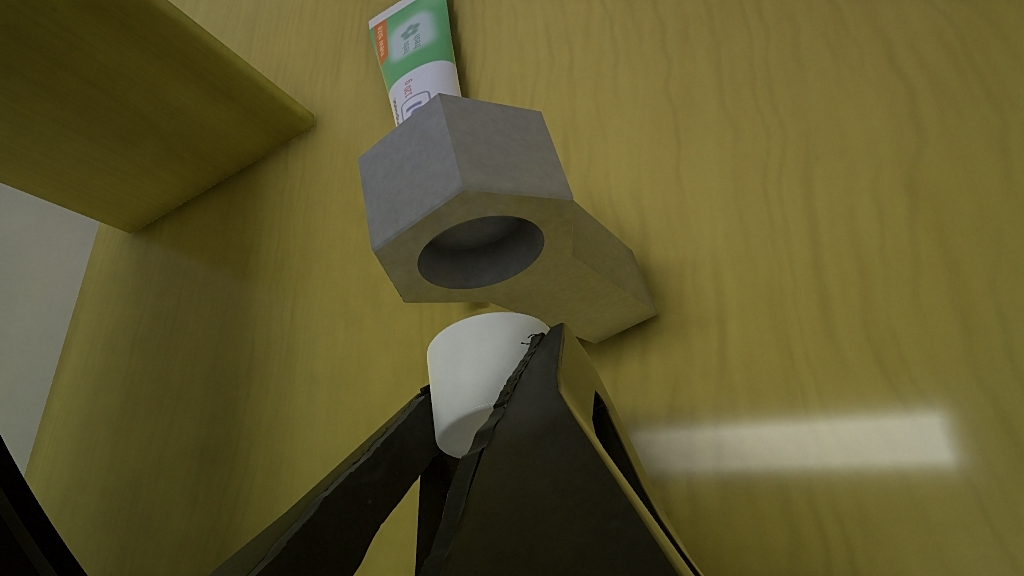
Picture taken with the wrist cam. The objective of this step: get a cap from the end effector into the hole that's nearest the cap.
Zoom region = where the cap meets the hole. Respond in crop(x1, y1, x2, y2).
crop(280, 110, 610, 440)
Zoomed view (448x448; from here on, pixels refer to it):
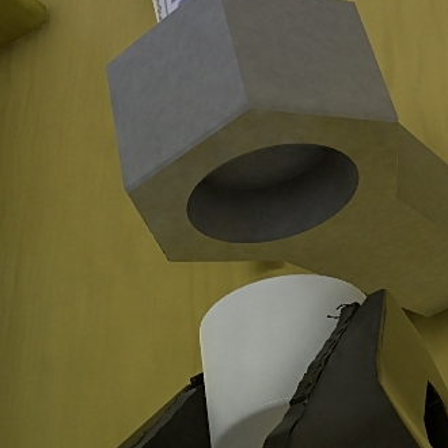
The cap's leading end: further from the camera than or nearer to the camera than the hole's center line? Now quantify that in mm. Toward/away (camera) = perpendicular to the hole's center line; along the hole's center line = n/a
5.2 mm further
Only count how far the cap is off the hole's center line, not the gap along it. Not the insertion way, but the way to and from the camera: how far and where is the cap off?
5.2 mm too far from the camera
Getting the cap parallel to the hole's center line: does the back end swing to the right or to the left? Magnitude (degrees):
4.0° right
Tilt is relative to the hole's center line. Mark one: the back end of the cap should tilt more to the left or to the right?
right
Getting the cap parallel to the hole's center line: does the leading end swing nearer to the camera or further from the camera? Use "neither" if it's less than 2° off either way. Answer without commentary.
Nearer
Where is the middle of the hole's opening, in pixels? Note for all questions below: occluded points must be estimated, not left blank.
(274, 198)
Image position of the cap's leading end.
(286, 324)
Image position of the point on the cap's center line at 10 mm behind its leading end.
(296, 385)
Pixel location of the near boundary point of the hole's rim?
(262, 147)
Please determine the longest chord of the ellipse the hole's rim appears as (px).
177
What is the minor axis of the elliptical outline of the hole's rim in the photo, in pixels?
92
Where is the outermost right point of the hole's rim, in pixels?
(359, 176)
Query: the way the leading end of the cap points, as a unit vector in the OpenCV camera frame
[-0.16, -0.78, 0.61]
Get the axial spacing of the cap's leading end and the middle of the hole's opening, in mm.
18.3
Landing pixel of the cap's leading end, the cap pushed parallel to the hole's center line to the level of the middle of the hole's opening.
(260, 219)
